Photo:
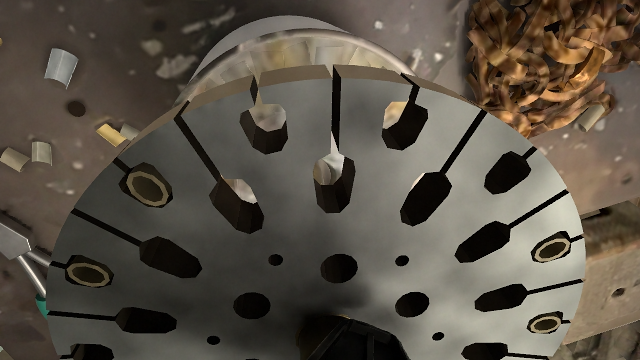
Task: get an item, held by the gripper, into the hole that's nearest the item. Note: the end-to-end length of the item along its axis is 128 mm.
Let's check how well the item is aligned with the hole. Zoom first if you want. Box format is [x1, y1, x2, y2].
[230, 110, 390, 270]
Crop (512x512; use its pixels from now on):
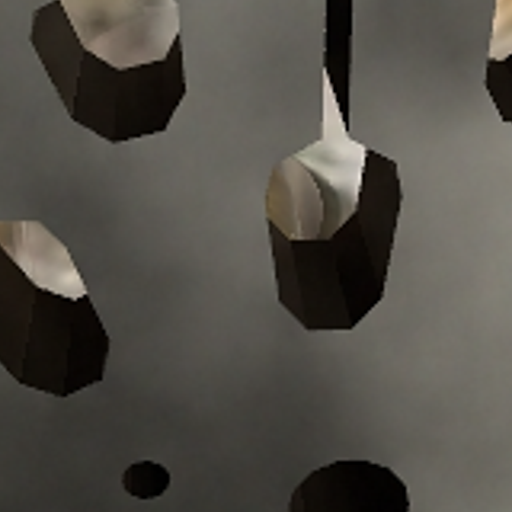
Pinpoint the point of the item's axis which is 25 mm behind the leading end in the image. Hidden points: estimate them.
[259, 293]
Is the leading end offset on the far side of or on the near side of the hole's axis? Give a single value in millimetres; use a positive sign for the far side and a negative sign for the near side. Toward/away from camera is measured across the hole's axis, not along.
-6
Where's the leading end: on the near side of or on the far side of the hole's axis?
near side
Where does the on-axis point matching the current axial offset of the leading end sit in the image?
[255, 236]
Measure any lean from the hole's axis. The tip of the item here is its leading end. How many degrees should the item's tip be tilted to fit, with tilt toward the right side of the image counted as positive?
-4°
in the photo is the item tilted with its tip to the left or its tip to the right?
right
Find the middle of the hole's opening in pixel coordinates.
[252, 226]
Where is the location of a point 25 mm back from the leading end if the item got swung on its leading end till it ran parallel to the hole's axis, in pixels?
[274, 289]
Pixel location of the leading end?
[246, 202]
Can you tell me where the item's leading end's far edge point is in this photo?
[259, 242]
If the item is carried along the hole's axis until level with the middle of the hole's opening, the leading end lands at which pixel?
[243, 192]
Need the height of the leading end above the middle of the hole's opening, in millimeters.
3
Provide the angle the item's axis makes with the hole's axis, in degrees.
4
